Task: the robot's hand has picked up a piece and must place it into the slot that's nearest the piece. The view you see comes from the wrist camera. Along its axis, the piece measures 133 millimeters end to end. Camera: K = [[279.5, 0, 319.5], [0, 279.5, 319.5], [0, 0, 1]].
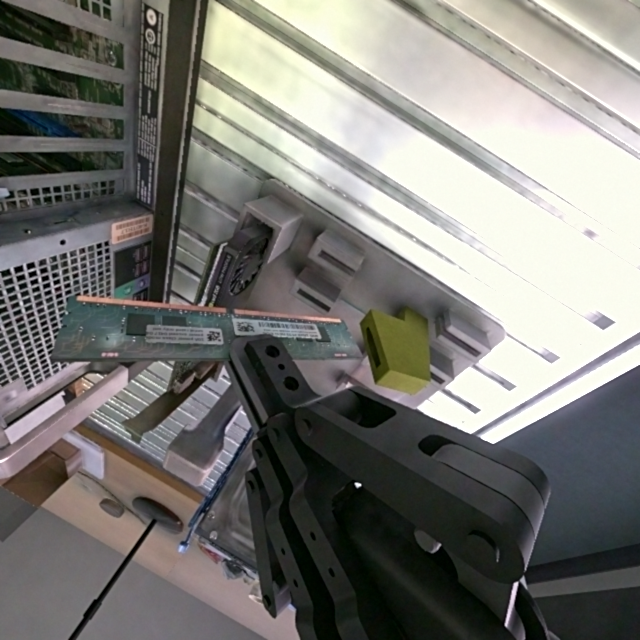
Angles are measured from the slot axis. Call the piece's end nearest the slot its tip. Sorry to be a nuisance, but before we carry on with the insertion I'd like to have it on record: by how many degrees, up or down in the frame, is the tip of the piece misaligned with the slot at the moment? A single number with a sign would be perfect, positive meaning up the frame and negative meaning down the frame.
+12°

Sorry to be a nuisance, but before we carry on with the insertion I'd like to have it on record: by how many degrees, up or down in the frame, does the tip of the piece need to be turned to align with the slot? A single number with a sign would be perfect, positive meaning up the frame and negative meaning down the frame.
-12°

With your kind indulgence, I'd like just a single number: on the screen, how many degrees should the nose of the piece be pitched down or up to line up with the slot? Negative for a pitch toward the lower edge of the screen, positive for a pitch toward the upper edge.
-12°

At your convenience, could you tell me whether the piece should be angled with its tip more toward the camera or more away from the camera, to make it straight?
Toward

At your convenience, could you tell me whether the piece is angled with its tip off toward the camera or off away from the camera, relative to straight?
Away

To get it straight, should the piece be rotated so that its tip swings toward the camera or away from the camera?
Toward the camera
